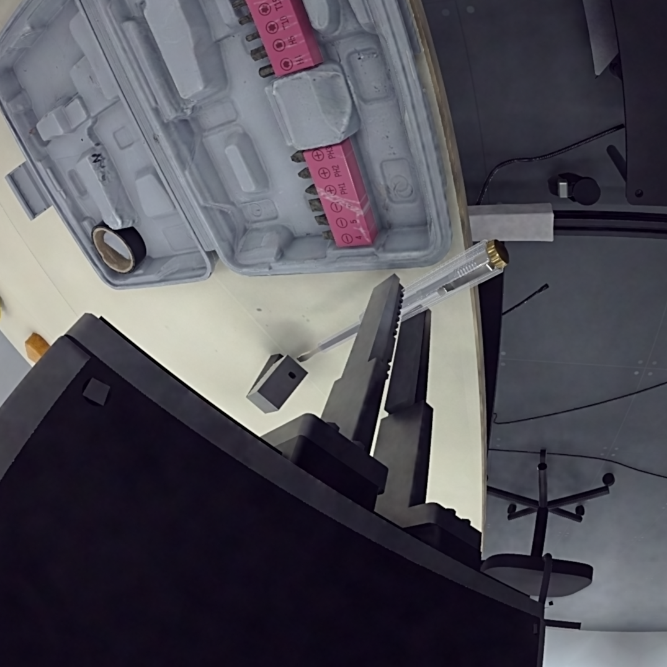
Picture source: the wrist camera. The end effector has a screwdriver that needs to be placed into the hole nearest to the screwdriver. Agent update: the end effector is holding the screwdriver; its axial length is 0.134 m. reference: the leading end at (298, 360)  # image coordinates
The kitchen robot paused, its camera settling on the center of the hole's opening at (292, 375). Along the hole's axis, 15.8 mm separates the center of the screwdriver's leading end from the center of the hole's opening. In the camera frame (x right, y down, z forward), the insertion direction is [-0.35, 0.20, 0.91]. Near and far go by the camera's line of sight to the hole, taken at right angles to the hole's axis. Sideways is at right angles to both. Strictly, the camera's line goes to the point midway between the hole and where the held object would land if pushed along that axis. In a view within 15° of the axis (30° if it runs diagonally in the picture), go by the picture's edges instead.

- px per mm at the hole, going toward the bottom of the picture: 1.7
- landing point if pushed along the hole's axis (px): (291, 364)

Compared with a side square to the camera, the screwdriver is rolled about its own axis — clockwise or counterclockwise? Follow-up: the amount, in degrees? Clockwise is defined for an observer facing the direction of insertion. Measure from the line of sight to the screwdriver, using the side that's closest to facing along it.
Hard to tell from this view: probably between 7 degrees clockwise and 29 degrees counterclockwise. I'd look again from closer, or from another side.

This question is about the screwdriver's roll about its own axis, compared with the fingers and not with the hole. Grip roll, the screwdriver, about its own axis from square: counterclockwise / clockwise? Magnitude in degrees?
Hard to tell from this view: probably between 22 degrees clockwise and 14 degrees counterclockwise. I'd look again from closer, or from another side.
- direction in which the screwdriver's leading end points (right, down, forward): [-0.60, 0.32, 0.74]

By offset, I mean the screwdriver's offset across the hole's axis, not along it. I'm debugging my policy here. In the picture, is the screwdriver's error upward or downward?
Upward

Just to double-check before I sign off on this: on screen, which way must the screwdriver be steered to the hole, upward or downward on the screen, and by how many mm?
Downward, 6 mm

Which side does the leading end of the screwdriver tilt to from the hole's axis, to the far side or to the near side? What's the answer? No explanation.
near side

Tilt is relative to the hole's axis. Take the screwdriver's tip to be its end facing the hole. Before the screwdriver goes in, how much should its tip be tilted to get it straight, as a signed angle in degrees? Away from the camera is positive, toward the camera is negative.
+18°
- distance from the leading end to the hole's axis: 7 mm
